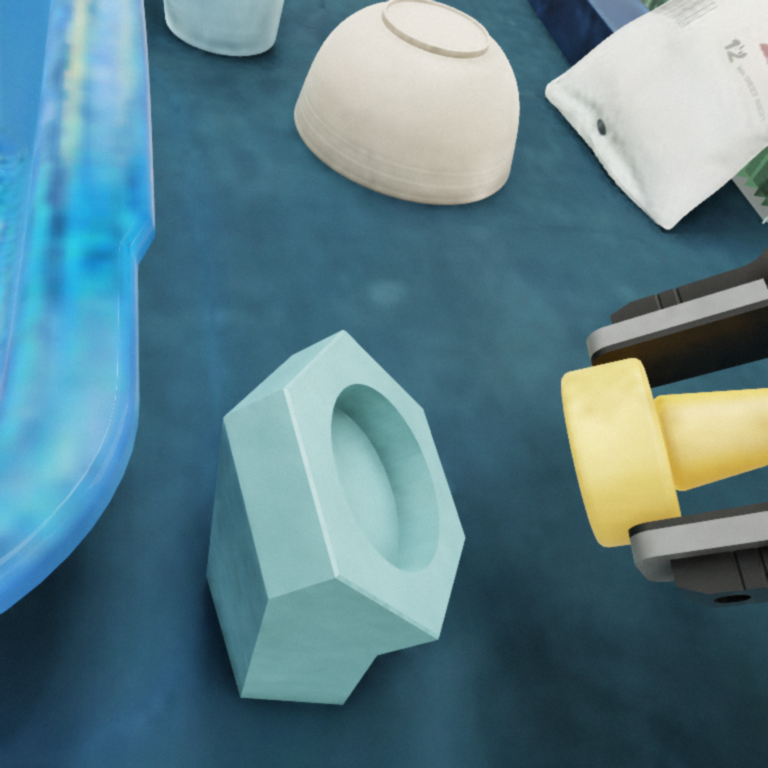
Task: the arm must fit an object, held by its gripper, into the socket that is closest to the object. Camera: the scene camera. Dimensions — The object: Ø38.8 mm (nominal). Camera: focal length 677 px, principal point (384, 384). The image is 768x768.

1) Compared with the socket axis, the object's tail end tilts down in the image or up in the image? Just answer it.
Down

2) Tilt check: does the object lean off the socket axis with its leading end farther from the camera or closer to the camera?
Closer

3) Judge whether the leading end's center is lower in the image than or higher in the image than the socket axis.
Lower

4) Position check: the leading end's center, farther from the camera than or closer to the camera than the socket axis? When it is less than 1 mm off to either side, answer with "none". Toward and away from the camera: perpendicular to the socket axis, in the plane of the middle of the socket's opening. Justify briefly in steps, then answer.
Leading end at (580, 459), socket at (389, 474)
Gap along the axis ≈ 34.1 mm
Pushed straight in, it lands at (446, 505)
Its miss has a component of 42.0 px farther from the camera
Scale that way ≈ 1.82 px/mm
Offset = 42.0 / 1.82 = 23.1 mm
Answer: Farther
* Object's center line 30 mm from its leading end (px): (727, 432)
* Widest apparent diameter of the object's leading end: 177 px
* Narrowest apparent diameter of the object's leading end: 14 px
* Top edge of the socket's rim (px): (357, 383)
